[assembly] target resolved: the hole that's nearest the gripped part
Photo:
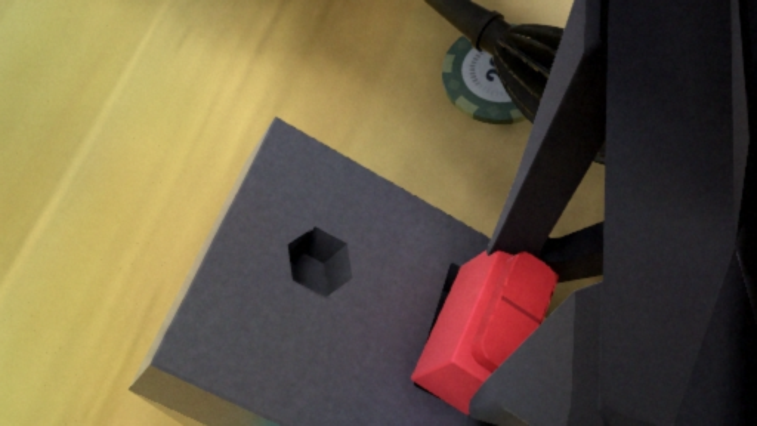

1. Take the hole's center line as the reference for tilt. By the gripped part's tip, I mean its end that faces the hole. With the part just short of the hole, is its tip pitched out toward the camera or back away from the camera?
Back away from the camera
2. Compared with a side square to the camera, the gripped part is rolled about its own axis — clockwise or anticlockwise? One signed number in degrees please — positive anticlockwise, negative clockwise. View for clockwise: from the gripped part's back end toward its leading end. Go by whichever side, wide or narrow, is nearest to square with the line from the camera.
36
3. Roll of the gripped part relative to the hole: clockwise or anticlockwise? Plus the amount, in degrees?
6° clockwise
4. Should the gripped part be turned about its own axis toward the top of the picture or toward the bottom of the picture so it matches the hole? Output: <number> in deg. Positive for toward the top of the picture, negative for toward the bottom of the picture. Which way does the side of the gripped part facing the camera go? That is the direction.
-6
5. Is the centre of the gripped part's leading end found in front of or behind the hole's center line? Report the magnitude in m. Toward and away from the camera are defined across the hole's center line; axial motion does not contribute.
0.0010 m in front
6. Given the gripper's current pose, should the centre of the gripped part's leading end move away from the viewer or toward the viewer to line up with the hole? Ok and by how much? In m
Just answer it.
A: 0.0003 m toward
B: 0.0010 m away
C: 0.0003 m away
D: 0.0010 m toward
B
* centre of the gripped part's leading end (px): (464, 337)
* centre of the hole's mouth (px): (462, 336)
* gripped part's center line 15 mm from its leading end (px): (498, 320)
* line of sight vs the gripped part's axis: 32°
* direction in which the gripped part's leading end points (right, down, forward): [-0.38, 0.37, 0.85]
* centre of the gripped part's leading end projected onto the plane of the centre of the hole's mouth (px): (460, 339)
